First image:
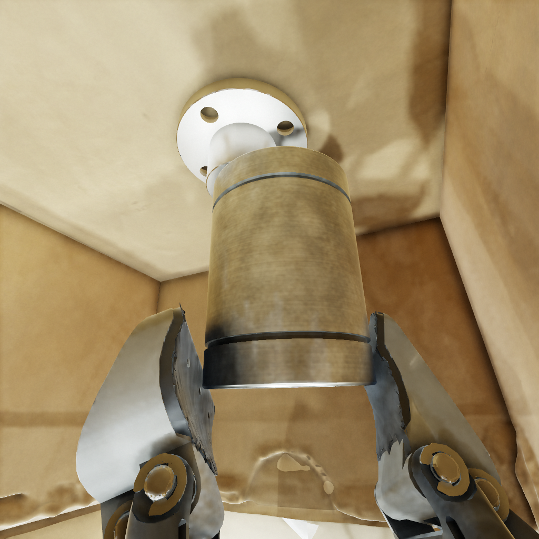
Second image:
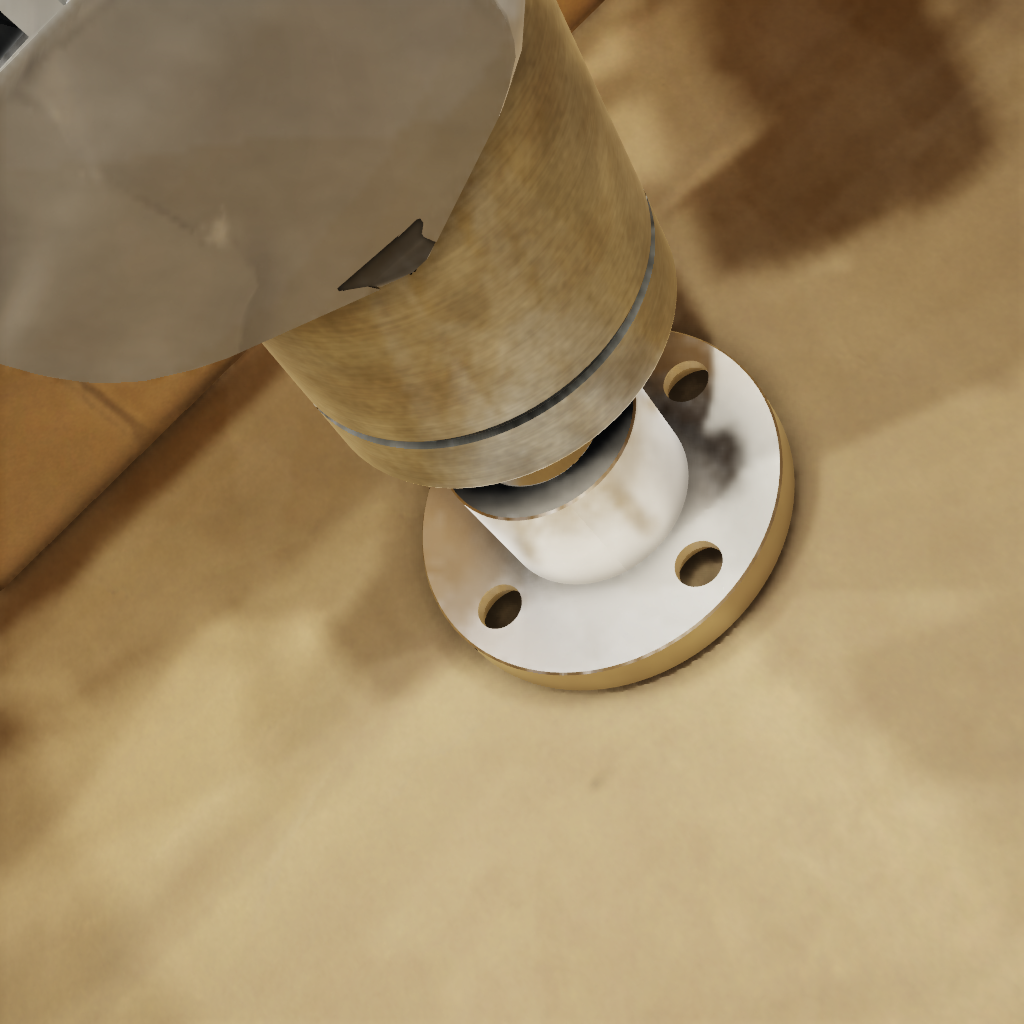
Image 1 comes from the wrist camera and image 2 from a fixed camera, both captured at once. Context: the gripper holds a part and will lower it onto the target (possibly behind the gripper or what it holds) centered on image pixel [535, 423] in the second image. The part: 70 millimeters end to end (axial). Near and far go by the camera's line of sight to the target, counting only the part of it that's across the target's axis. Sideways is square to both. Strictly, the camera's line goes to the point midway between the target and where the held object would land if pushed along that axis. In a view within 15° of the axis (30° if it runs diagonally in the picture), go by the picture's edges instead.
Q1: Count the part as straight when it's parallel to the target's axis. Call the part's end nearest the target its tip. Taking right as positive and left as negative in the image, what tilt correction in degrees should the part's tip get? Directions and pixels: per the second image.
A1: 4.3°
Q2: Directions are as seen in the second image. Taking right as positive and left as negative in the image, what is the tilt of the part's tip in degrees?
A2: -4.3°
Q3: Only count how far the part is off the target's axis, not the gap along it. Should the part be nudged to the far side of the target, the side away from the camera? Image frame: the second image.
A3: No
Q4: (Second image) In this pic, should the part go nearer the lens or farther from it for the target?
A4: Nearer
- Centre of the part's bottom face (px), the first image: (280, 194)
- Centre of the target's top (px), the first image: (242, 188)
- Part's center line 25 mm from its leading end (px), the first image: (282, 252)
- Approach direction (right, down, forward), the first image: [-0.02, -0.90, 0.44]
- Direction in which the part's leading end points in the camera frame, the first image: [-0.02, -0.93, 0.37]
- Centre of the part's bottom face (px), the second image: (495, 325)
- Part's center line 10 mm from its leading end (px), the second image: (467, 282)
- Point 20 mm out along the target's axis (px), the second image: (468, 344)
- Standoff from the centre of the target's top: 3.9 mm
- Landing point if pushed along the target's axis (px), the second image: (507, 340)
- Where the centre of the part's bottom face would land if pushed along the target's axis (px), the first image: (280, 186)
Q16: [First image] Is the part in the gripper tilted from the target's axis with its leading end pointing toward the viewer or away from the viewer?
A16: Toward
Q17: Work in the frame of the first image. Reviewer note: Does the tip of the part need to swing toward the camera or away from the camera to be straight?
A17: The tip needs to swing 4.5° away from the camera.
